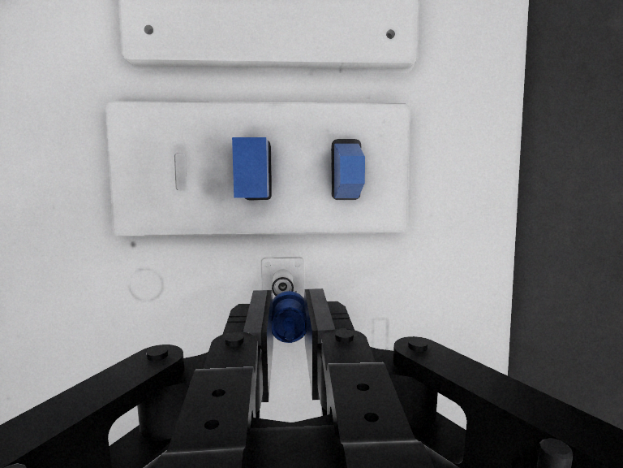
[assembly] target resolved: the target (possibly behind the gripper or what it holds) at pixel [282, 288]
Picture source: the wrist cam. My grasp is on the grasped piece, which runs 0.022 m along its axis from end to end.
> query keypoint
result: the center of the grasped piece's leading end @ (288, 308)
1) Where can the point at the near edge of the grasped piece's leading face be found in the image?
(288, 290)

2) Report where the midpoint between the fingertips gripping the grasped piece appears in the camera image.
(288, 322)

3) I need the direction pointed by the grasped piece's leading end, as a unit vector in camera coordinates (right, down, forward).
[-0.06, -0.22, 0.97]

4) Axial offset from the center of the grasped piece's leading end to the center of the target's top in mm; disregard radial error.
Unclear from nearly end-on: roughly 0 to 16 mm. A side view would settle it.

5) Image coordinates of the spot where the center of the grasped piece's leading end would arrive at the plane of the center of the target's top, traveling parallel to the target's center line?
(288, 305)

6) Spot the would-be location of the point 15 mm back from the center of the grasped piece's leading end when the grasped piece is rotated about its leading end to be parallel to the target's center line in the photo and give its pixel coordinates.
(289, 321)

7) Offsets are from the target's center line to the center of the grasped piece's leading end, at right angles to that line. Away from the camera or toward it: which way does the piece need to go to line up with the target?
toward

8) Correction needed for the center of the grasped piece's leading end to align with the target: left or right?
left

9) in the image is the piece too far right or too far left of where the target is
too far right

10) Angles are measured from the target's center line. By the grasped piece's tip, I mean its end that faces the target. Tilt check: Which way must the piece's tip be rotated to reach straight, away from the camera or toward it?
The tip must be rotated 5.8° away from the camera.

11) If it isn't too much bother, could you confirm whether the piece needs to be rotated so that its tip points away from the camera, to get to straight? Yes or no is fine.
Yes

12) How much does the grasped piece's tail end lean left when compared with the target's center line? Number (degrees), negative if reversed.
+0.3
